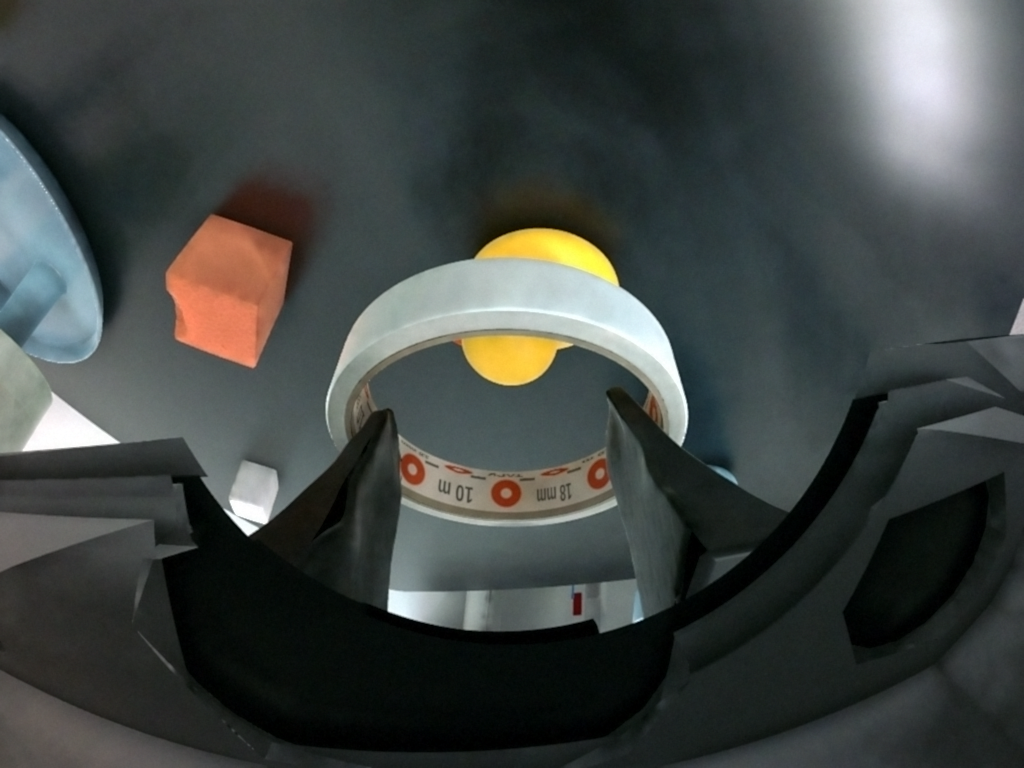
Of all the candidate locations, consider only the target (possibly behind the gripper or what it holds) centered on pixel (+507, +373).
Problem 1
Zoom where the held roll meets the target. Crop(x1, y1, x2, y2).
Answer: crop(290, 90, 780, 580)
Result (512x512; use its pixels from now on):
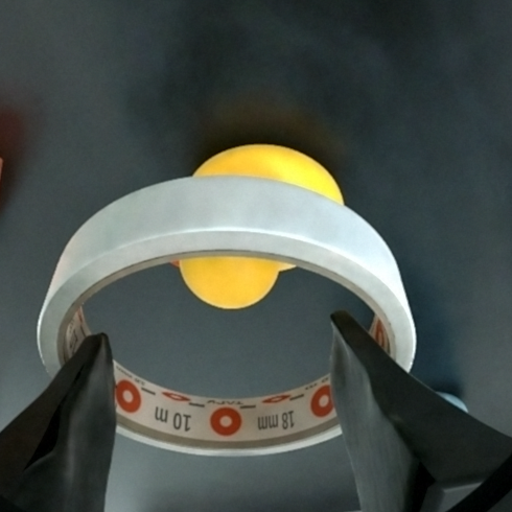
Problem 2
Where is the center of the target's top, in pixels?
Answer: (227, 296)
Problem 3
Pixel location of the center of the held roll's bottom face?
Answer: (227, 319)
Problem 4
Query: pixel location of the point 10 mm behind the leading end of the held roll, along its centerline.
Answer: (226, 350)
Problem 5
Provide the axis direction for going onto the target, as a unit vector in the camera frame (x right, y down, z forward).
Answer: [0.07, -0.79, 0.61]
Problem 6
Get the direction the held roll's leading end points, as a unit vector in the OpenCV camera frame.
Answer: [0.02, -0.74, 0.67]
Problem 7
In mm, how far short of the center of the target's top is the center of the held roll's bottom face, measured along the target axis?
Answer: 8 mm
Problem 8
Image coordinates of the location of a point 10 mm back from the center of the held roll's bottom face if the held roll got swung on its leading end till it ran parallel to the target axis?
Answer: (224, 351)
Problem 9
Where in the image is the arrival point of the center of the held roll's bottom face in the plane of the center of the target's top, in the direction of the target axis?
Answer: (229, 295)
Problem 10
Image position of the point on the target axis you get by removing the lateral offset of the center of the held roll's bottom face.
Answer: (225, 319)
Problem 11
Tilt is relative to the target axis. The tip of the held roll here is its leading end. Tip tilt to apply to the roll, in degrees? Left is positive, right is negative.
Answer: -3°
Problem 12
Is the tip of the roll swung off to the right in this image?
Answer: No.
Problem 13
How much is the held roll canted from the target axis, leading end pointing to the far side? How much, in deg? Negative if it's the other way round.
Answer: 5
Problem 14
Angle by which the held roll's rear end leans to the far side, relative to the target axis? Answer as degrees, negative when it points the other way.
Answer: -5
